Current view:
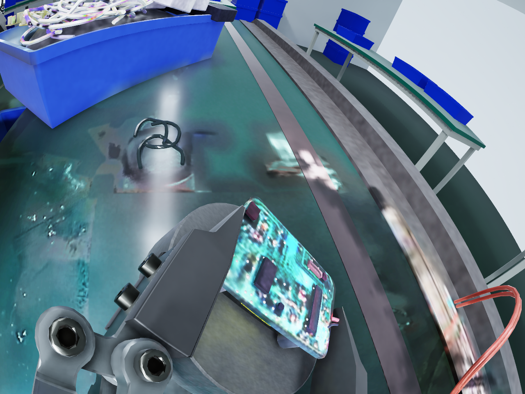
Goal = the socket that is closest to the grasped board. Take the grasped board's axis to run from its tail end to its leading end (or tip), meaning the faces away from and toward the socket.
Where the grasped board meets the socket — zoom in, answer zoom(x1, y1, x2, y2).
zoom(140, 144, 390, 394)
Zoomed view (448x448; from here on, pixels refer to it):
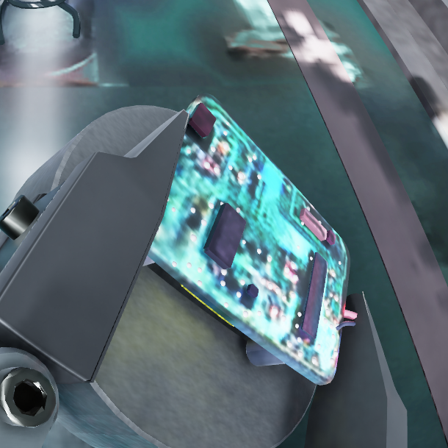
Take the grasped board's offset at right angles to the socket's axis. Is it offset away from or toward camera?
Toward
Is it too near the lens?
Yes
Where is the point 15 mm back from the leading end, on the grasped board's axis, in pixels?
x=253, y=259
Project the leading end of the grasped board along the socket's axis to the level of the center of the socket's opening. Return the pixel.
x=191, y=278
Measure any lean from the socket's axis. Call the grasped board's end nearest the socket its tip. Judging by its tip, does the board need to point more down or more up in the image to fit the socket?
down
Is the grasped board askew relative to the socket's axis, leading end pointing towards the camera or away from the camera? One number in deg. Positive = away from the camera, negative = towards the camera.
5
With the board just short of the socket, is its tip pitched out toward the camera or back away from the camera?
Back away from the camera
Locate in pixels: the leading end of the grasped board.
x=206, y=272
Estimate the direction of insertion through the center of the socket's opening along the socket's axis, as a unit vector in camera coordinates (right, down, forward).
[-0.74, 0.52, 0.44]
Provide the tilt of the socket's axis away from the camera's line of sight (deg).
53
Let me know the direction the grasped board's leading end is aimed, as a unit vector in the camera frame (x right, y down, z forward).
[-0.71, 0.45, 0.54]
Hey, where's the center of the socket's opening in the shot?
x=220, y=270
